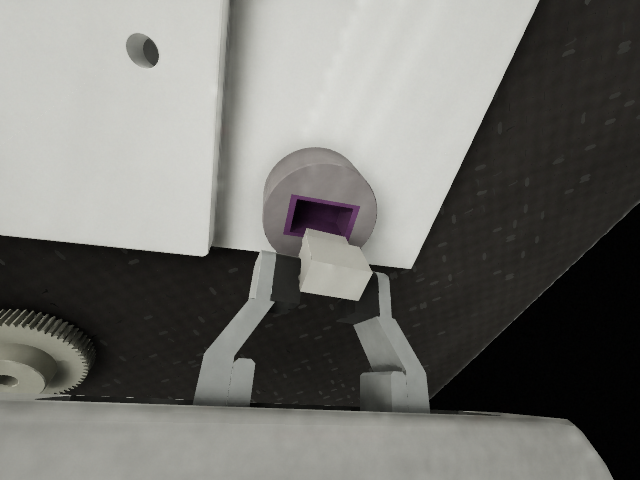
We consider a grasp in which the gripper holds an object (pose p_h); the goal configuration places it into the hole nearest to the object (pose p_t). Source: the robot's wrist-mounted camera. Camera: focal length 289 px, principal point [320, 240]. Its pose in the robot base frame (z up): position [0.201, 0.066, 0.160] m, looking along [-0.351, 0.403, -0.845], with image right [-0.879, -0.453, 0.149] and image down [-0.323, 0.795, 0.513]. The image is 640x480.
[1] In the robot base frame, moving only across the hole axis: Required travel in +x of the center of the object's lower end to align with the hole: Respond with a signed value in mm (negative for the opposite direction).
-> 2

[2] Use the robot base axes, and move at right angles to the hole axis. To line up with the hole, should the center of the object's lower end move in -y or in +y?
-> -y

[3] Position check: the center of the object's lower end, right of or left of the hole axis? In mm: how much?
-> Left, 2 mm

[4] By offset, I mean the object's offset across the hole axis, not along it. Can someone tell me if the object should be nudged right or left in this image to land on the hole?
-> It should be nudged right.

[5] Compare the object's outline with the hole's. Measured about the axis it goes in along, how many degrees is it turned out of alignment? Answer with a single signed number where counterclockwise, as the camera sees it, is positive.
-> -5 degrees

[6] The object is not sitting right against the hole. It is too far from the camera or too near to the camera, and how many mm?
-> Too far from the camera, by 5 mm.

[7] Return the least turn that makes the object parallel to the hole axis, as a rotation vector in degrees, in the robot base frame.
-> [-1, 0, 0]

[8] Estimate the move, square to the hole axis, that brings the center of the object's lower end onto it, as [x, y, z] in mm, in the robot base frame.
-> [2.1, -5.1, 0.0]

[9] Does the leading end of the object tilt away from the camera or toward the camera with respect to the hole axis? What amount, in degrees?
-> 0°

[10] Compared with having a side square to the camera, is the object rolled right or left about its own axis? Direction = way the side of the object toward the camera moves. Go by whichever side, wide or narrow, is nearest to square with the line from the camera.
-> Right

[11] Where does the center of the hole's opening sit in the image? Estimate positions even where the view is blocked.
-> [321, 220]

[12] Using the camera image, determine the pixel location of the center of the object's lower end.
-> [323, 241]

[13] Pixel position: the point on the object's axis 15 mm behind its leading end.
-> [330, 262]

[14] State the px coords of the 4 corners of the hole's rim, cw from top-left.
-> [297, 199], [353, 208], [343, 239], [289, 231]

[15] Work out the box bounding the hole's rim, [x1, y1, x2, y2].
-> [289, 199, 353, 239]

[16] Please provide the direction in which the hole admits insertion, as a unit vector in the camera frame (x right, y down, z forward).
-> [-0.15, -0.51, 0.85]

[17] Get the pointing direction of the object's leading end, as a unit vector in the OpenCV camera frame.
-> [-0.16, -0.50, 0.85]

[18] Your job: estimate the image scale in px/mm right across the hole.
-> 2.4

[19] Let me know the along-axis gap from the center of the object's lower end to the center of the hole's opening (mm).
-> 7 mm

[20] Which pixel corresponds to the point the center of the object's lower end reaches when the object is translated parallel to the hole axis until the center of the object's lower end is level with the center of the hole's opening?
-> [320, 232]

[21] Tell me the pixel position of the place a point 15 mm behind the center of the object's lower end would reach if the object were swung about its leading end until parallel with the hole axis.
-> [329, 263]

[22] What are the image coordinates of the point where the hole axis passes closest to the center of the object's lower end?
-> [324, 229]
